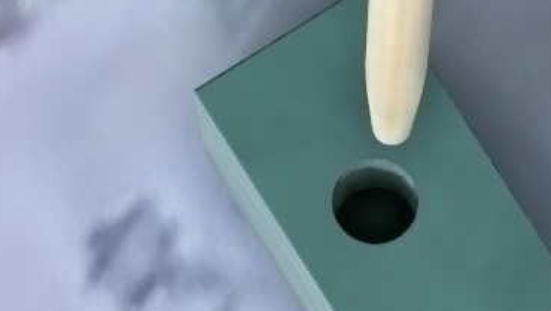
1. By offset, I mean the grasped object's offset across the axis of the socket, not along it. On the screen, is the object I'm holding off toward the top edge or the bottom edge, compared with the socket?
top
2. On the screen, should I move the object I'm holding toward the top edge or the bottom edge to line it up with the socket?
bottom
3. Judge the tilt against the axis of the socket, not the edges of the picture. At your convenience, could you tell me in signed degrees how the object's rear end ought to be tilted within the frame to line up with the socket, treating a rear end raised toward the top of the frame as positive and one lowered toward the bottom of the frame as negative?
-4°
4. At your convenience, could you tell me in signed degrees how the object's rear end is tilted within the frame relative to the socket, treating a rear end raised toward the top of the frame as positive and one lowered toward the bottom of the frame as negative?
+4°
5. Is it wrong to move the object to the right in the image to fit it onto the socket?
Yes
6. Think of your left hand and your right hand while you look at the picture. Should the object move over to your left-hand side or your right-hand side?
It should move over to the left-hand side.
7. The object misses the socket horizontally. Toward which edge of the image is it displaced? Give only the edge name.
right
